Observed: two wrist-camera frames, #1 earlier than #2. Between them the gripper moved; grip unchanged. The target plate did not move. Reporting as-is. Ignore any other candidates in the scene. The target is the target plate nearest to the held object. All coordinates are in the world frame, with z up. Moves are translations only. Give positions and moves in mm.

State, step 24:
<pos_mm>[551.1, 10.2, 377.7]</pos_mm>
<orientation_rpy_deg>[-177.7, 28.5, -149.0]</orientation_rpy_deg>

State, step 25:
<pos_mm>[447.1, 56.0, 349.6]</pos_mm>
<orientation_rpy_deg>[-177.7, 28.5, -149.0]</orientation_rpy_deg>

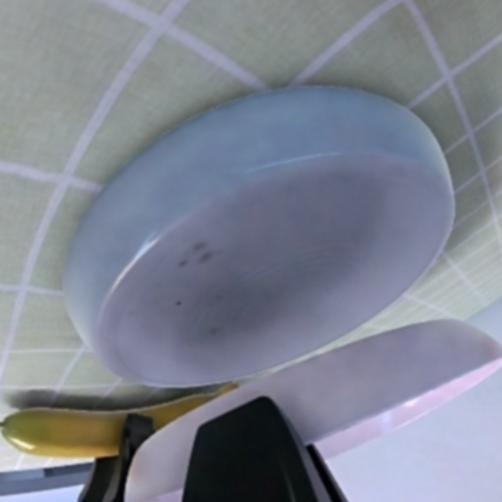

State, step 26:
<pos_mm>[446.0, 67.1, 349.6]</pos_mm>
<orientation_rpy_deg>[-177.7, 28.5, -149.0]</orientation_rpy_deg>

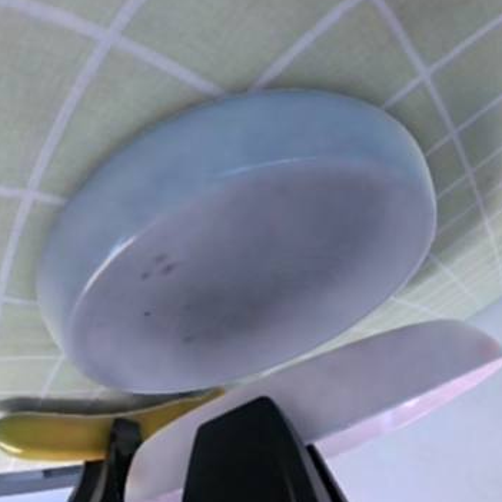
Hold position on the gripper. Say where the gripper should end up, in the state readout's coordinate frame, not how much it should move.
[446.0, 67.1, 349.6]
